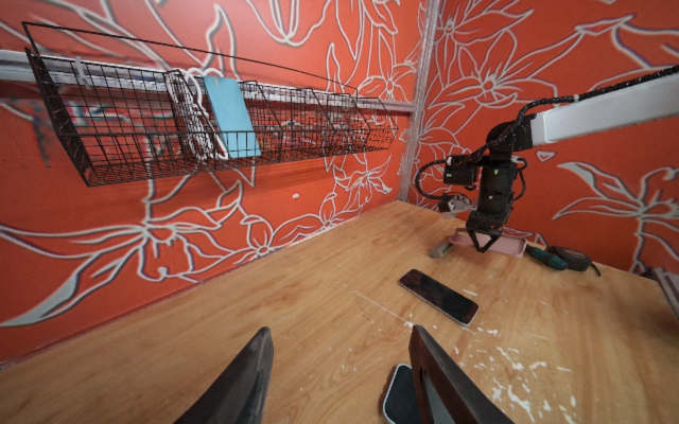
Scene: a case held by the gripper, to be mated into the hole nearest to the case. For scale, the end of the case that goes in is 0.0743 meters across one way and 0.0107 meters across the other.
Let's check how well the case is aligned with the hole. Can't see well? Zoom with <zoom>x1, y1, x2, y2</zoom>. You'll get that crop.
<zoom>420, 150, 540, 270</zoom>
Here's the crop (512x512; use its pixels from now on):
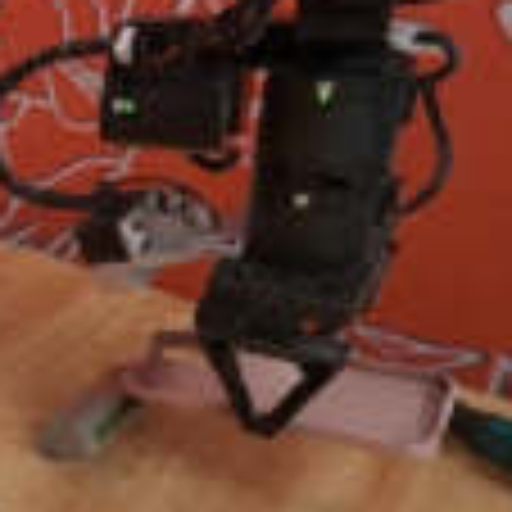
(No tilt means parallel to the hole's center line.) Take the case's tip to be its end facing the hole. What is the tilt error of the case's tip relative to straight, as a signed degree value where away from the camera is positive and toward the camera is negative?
-5°
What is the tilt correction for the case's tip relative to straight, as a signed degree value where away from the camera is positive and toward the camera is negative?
+5°
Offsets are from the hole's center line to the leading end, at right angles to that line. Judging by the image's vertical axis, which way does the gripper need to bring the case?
Down
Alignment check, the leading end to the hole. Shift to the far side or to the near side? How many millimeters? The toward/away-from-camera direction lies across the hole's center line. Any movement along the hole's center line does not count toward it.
Can't tell exactly from this view: somewhere between 34.0 mm to the near side and 8.0 mm to the near side. A closer look or another angle would help.
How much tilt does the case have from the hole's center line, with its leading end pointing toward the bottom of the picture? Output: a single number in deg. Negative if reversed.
-17
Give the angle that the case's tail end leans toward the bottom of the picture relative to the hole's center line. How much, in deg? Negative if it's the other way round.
+17
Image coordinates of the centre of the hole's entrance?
(117, 414)
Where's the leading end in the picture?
(138, 359)
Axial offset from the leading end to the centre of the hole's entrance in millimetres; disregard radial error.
Unclear from this far: about 0 to 58 mm. A closer look would help.
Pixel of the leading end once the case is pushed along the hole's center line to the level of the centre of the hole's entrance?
(117, 361)
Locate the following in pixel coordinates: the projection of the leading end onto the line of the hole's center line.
(139, 413)
